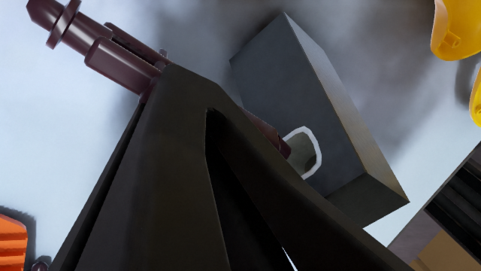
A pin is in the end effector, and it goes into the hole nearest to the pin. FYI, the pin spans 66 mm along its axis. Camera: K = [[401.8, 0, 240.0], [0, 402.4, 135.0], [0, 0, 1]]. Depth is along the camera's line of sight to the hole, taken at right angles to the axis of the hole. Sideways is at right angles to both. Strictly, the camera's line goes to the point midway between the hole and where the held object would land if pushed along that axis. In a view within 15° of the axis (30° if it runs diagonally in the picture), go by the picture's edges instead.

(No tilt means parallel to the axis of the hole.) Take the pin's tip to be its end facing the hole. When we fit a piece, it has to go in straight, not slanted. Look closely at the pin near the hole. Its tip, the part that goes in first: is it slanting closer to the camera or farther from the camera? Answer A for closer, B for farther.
A
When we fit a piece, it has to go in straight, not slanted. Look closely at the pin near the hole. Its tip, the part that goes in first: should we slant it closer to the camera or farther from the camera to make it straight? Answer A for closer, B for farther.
B
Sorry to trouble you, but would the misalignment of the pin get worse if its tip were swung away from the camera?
No
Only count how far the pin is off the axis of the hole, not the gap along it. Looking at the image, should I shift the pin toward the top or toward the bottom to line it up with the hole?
Shift it toward the top of the image.
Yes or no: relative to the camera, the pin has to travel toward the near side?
No
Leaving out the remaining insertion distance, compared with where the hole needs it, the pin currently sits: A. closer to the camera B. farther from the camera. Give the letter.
A
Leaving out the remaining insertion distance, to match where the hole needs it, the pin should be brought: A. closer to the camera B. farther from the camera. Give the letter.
B
